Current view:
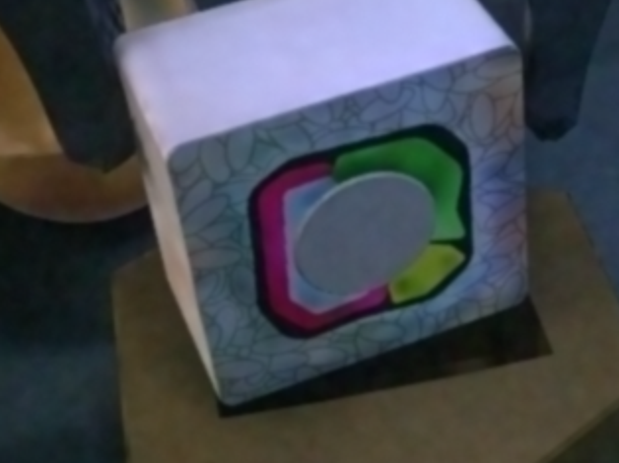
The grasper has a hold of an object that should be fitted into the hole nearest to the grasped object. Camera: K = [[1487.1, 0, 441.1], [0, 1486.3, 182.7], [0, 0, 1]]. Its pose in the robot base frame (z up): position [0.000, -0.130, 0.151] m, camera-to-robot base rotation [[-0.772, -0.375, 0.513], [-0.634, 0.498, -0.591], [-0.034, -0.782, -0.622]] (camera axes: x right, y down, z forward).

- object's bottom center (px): [346, 294]
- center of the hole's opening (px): [370, 318]
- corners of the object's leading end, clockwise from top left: [170, 288], [454, 194], [528, 301], [222, 410]
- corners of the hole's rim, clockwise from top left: [197, 283], [502, 229], [555, 356], [219, 421]
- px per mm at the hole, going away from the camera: 5.8
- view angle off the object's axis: 46 deg
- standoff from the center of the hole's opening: 4.3 mm
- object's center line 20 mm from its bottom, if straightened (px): [333, 159]
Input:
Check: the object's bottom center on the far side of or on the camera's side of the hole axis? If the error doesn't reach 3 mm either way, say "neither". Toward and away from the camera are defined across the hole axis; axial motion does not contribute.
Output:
neither
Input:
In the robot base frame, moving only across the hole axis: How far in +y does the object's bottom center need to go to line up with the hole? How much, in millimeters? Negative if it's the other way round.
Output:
-1.8
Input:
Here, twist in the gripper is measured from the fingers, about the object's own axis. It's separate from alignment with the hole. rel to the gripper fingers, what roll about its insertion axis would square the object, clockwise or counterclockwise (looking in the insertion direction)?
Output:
clockwise
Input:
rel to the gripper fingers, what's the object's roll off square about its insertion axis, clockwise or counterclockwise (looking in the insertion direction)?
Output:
counterclockwise
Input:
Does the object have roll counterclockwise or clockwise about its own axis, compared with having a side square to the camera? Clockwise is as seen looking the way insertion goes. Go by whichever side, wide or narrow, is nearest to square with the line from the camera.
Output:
counterclockwise
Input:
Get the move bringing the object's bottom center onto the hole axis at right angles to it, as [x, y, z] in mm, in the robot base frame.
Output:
[-1.8, -1.8, 0.0]
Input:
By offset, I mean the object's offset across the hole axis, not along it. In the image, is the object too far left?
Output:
Yes
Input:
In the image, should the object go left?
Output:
No
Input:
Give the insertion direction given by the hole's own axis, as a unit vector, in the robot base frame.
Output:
[0.00, 0.00, -1.00]
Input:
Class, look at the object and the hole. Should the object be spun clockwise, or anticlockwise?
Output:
clockwise
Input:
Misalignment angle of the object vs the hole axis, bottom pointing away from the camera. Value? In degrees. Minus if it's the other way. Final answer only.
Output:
2
